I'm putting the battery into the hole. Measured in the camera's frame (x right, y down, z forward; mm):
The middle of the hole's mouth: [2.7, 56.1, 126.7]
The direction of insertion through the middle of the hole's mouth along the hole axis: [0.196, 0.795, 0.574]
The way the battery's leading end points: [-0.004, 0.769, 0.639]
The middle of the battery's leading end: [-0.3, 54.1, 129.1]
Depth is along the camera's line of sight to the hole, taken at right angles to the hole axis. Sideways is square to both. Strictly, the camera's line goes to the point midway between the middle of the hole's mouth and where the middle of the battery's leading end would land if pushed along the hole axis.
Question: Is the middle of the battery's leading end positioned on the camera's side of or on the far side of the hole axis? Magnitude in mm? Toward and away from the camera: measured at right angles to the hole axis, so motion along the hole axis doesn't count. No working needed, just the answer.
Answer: Far side, 3.9 mm
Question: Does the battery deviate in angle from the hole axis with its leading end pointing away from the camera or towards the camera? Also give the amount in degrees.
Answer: Away, 7°
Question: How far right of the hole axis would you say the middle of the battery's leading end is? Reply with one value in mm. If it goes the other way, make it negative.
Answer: -1.8
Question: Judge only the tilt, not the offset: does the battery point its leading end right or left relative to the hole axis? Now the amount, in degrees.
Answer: Left, 10°
